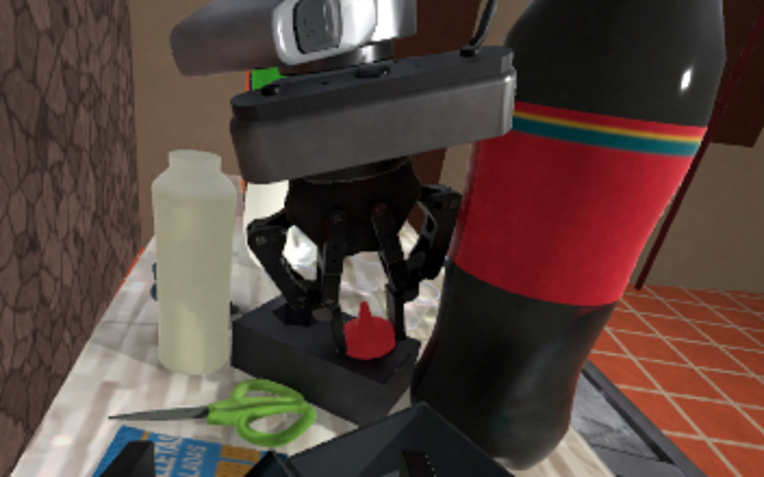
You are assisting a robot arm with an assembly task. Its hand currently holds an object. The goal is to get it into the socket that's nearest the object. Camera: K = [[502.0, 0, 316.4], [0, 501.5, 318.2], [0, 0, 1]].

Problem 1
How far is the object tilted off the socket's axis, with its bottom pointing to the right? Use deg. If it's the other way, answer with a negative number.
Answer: 14
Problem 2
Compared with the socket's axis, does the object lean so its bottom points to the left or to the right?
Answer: right
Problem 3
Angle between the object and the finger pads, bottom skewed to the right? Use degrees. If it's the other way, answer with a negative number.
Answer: 0
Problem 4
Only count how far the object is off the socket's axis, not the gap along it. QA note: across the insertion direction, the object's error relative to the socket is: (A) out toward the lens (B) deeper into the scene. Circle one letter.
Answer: A
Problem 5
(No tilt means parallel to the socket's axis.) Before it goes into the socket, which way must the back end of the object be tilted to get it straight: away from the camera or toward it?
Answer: The back end must be tilted 5° away from the camera.
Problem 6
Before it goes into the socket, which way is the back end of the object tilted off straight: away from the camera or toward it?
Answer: The back end is tilted 5° toward the camera.
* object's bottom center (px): (368, 343)
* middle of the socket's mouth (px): (368, 341)
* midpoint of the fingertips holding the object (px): (368, 341)
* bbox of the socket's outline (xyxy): [339, 327, 396, 357]
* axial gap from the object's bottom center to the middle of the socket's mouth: 0.006 m
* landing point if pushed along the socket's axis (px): (366, 350)
